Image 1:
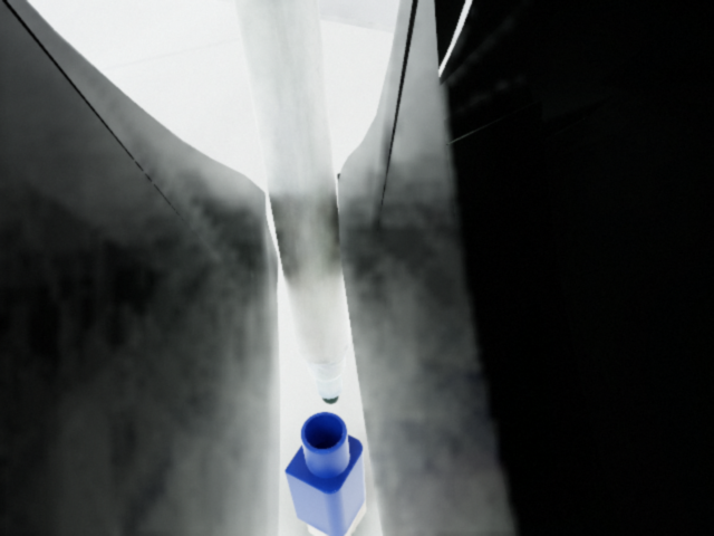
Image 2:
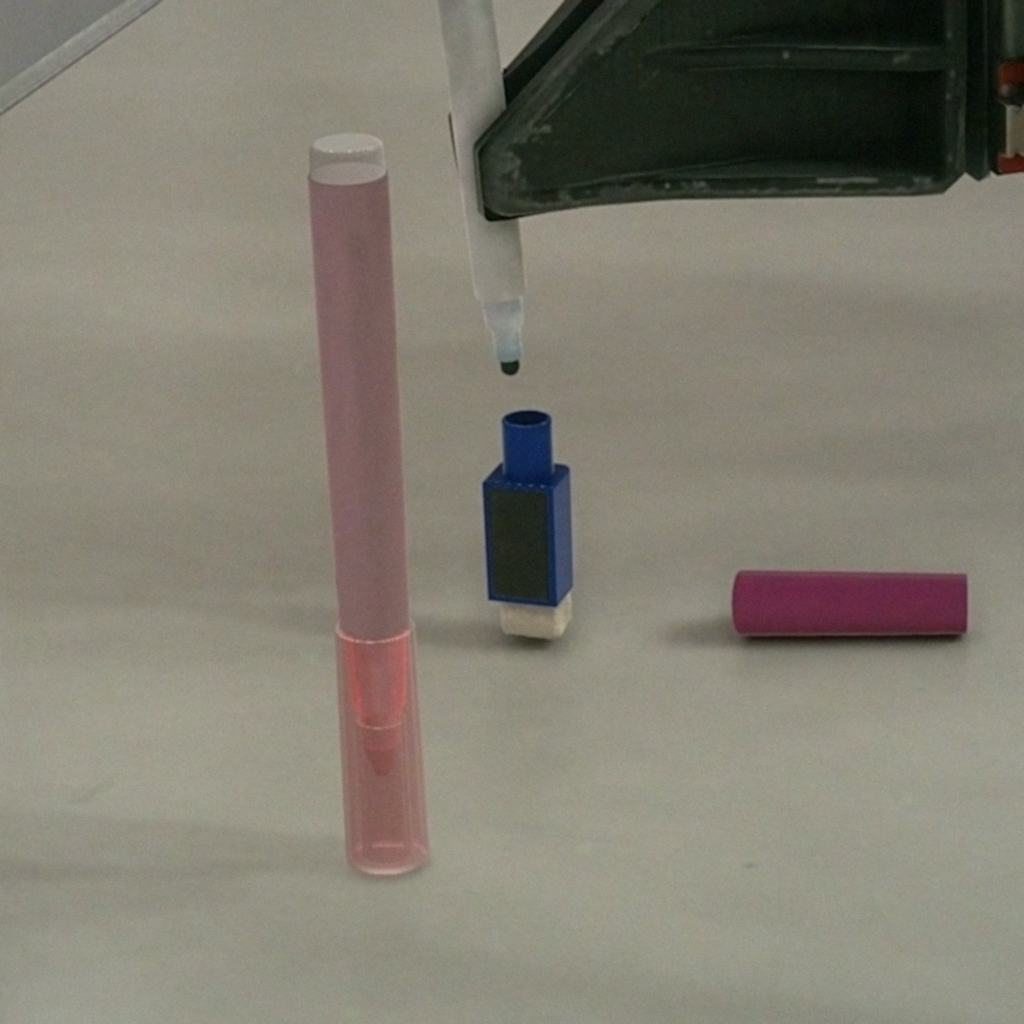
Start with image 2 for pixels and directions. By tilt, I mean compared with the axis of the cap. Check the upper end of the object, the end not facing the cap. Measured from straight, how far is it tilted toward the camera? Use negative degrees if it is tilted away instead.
1.8°

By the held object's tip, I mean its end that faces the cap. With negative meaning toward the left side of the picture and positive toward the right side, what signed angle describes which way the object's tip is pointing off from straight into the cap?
+4.3°

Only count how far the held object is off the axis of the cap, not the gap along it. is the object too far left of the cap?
yes

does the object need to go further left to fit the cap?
no

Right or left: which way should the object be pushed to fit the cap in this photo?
It should be pushed to the right.

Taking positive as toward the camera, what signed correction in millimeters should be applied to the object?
+1.6 mm
